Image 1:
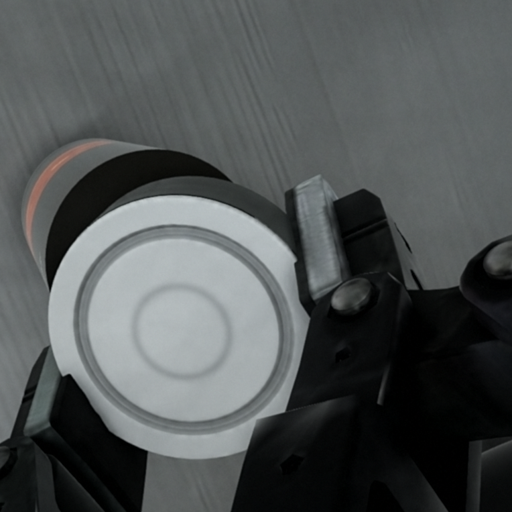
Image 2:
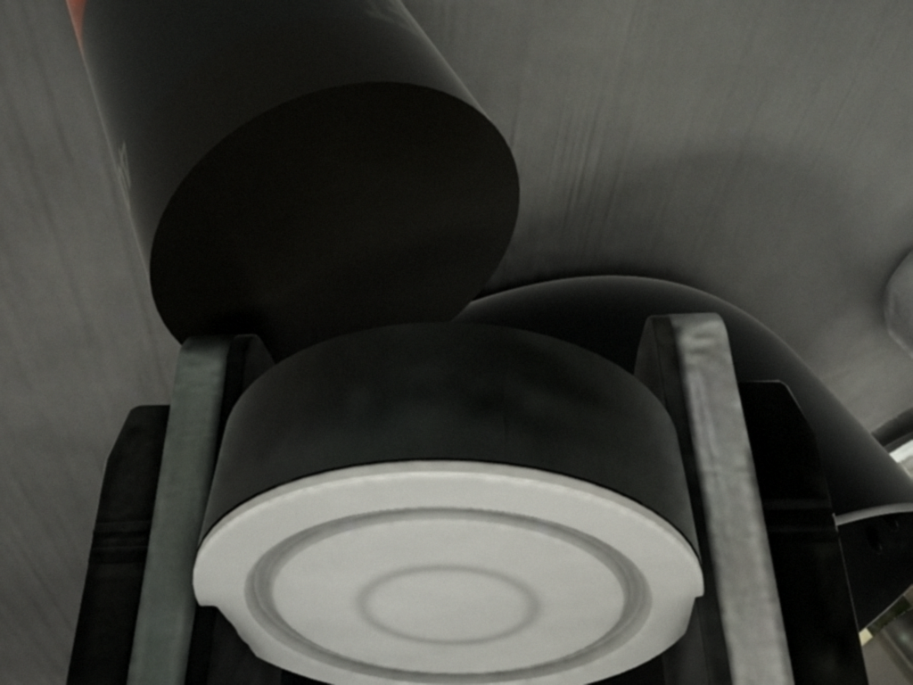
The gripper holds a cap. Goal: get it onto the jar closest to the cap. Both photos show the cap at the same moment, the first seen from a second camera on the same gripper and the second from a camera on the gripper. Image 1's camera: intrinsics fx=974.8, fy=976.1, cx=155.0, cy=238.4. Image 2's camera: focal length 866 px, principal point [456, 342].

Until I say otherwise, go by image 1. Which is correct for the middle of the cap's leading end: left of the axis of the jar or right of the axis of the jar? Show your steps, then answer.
Leading end at [196, 303], jar at [155, 259]
Gap along the axis ≈ 27.1 mm
Pushed straight on, it lands at [162, 275]
Its miss has a component of 6.6 px right
Scale that way ≈ 5.34 px/mm
Offset = 6.6 / 5.34 = 1.2 mm
Answer: Right
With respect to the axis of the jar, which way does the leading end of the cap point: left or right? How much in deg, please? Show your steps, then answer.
Leading end at [196, 303]
10 mm back along its center line: [184, 325]
If it were straight, that would be at [212, 315]
The difference has a component of 26.3 px left
At about 6.62 px/mm, that's 26.3 / 6.62 = 4.0 mm
Its back end leans asin(4.0 / 10) = 24° that way, so its leading end points right
Answer: Right, 24°
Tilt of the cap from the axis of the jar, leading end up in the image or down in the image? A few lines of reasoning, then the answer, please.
Leading end at [196, 303]
10 mm back along its center line: [184, 325]
If it were straight, that would be at [212, 315]
The difference has a component of 10.4 px down in the image
At about 6.68 px/mm, that's 10.4 / 6.68 = 1.6 mm
Its back end leans asin(1.6 / 10) = 9° that way, so its leading end points up in the image
Answer: Up
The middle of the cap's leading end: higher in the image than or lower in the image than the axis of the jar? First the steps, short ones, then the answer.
Leading end at [196, 303], jar at [155, 259]
Gap along the axis ≈ 27.1 mm
Pushed straight on, it lands at [162, 275]
Its miss has a component of 16.0 px down in the image
Scale that way ≈ 5.39 px/mm
Offset = 16.0 / 5.39 = 3.0 mm
Answer: Lower
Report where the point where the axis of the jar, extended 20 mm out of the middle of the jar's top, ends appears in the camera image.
[179, 277]
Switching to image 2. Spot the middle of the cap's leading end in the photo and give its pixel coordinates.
[451, 474]
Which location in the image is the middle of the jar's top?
[349, 253]
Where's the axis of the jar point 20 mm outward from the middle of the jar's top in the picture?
[421, 394]
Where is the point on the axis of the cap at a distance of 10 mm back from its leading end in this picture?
[448, 577]
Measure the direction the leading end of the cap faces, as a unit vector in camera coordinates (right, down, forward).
[0.02, -0.75, 0.66]
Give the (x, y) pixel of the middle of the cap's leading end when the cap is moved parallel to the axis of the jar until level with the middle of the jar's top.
[349, 275]
